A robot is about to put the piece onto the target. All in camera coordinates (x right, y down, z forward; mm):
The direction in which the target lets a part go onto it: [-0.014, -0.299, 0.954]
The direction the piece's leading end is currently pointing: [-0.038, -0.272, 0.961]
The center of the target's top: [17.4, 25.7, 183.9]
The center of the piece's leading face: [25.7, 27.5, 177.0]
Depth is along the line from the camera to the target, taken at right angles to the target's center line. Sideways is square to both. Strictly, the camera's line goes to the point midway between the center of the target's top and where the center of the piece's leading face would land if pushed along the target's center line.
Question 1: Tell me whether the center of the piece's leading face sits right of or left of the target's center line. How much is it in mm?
8.0 mm right
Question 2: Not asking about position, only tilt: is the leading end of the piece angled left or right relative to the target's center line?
left
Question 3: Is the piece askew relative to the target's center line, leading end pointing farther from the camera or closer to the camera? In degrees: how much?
1° farther
